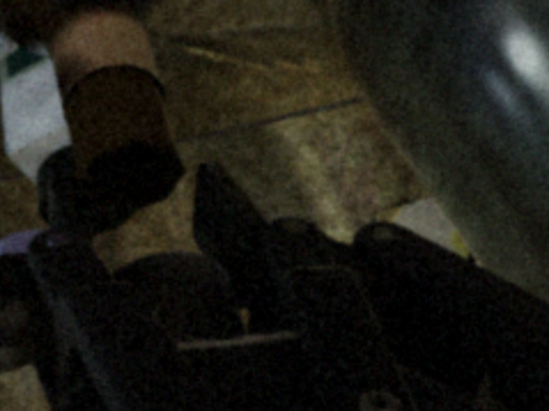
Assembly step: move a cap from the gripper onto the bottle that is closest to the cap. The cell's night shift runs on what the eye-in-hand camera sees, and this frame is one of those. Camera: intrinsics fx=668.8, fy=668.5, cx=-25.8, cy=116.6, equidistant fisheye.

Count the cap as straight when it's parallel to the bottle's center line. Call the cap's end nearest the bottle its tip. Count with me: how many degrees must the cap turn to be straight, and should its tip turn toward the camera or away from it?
6 degrees, toward the camera.
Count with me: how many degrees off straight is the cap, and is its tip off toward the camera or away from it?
6 degrees, away from the camera.
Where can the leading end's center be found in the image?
[160, 294]
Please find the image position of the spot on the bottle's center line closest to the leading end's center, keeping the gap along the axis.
[154, 270]
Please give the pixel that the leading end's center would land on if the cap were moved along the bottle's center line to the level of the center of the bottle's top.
[140, 204]
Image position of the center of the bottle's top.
[132, 178]
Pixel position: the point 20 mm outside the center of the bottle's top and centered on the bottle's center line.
[149, 248]
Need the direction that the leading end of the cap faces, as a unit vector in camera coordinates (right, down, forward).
[0.02, -0.60, 0.80]
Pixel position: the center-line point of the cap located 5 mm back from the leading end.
[164, 312]
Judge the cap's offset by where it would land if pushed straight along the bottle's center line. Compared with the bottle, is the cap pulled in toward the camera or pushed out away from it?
Pushed out
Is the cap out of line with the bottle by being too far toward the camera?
No
